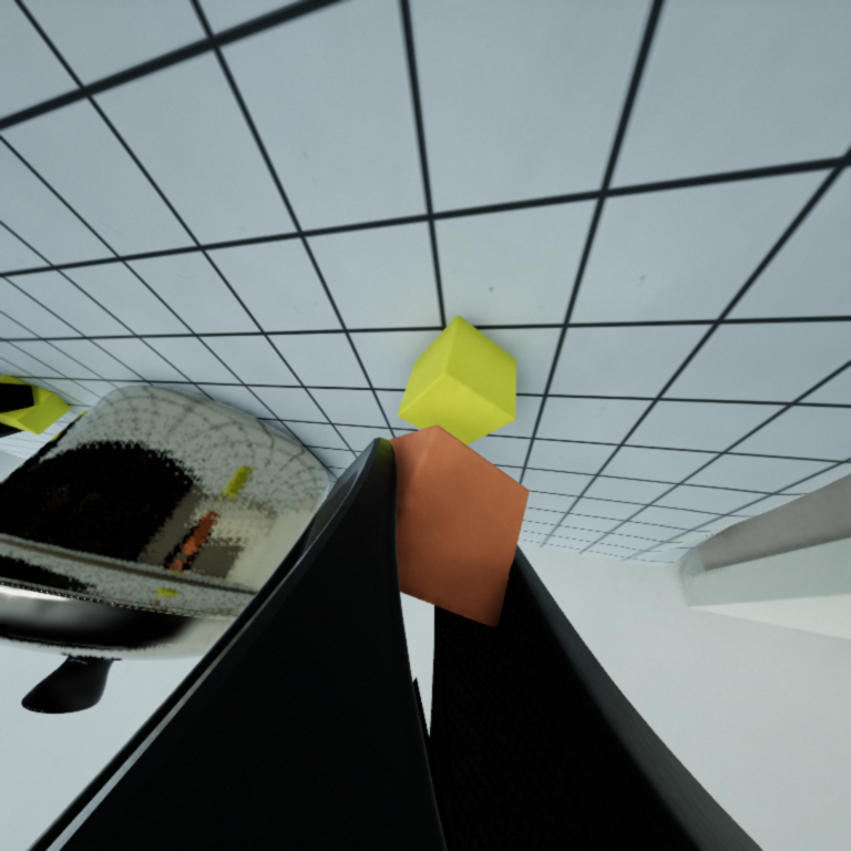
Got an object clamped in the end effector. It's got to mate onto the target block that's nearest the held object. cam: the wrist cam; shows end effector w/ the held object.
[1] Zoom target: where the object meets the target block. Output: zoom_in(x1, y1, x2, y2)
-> zoom_in(200, 160, 730, 690)
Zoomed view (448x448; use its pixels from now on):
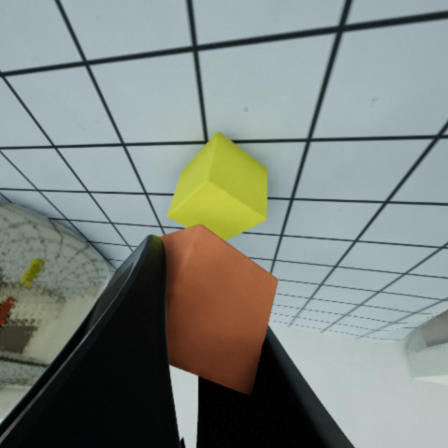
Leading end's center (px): [210, 256]
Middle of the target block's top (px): [213, 218]
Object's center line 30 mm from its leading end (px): [175, 344]
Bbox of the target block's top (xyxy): [165, 180, 268, 245]
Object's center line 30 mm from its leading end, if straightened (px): [194, 350]
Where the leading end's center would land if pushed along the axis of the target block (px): [219, 201]

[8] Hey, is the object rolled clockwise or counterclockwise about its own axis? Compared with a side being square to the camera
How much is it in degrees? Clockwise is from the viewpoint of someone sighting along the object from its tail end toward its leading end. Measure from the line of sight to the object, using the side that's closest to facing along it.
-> Clockwise, 32.2°

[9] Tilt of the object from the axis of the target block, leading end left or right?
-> Right

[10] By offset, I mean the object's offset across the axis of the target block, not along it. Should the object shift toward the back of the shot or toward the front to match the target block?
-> Toward the back

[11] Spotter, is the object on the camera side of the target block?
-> Yes

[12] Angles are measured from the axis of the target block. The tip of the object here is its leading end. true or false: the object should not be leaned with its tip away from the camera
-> false

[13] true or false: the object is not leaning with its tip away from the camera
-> true

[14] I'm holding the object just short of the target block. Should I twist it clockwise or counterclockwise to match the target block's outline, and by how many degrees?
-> Counterclockwise, 3.9 degrees.
